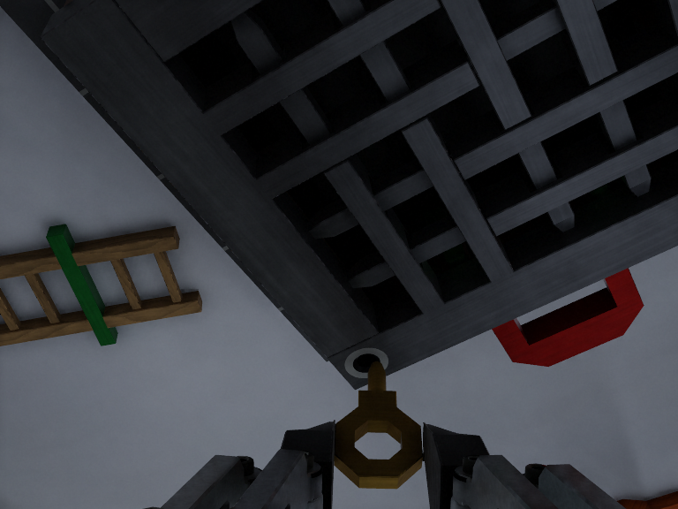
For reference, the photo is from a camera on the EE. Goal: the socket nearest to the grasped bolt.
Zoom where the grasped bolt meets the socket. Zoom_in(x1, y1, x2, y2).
zoom_in(320, 300, 460, 440)
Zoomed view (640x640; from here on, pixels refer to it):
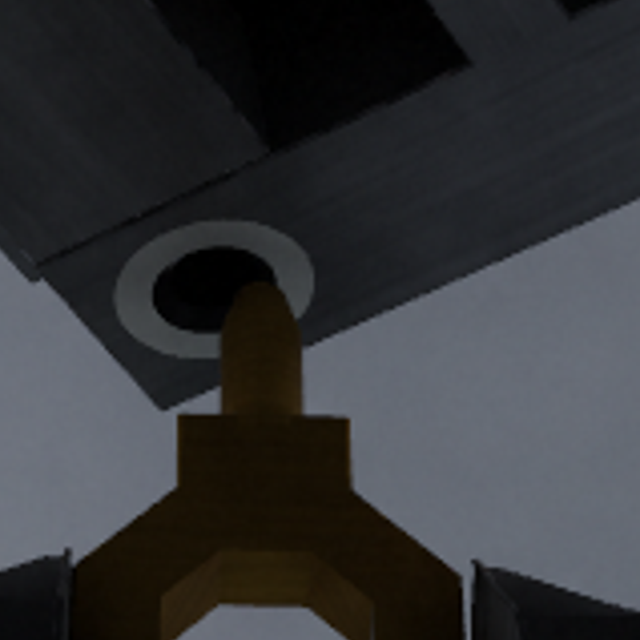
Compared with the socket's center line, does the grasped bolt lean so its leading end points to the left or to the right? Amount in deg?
Right, 7 deg
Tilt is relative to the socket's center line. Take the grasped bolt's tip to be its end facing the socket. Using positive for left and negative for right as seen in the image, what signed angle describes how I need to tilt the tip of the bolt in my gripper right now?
7°
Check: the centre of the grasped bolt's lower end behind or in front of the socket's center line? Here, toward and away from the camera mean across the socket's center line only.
In front
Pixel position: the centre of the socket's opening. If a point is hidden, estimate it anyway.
x=214, y=290
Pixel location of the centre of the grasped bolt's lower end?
x=260, y=296
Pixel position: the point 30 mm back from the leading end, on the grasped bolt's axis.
x=265, y=633
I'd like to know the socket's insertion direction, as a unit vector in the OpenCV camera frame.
[-0.09, -0.63, 0.77]
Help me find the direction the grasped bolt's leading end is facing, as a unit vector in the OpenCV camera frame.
[0.03, -0.63, 0.77]
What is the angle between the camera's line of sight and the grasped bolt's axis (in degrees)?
48 deg
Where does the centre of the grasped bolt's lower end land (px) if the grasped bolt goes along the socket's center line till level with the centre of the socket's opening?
x=254, y=262
